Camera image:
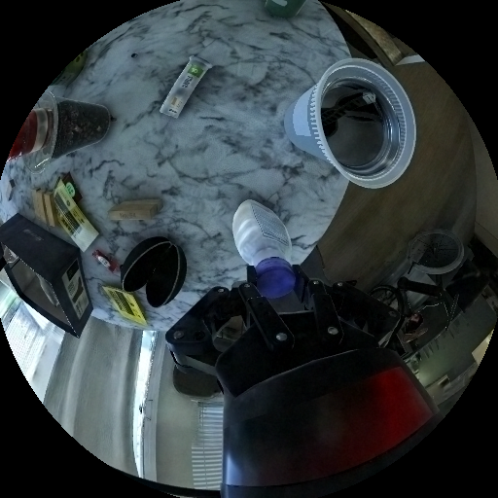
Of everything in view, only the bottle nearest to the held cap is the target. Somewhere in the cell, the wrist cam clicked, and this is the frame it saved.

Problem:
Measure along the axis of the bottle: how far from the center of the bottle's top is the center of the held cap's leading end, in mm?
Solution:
4.4 mm
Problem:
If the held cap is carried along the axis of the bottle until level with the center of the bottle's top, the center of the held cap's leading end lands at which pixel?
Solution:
(272, 270)
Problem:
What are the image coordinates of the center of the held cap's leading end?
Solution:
(272, 273)
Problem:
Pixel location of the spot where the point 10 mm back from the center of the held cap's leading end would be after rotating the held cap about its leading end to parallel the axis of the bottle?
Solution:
(275, 281)
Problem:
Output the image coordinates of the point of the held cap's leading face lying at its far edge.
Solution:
(276, 287)
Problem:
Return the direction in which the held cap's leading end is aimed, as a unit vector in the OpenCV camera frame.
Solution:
[-0.04, -0.56, 0.83]
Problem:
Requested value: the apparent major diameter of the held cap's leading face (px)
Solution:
40
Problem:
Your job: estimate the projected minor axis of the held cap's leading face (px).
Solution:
30
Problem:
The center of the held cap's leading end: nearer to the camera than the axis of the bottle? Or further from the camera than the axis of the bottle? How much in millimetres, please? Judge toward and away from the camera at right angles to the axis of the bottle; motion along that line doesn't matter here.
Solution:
0.0 mm
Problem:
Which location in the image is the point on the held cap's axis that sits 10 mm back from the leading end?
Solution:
(274, 281)
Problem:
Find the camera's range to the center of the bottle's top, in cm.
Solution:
17.5 cm
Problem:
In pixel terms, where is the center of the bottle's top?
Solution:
(272, 270)
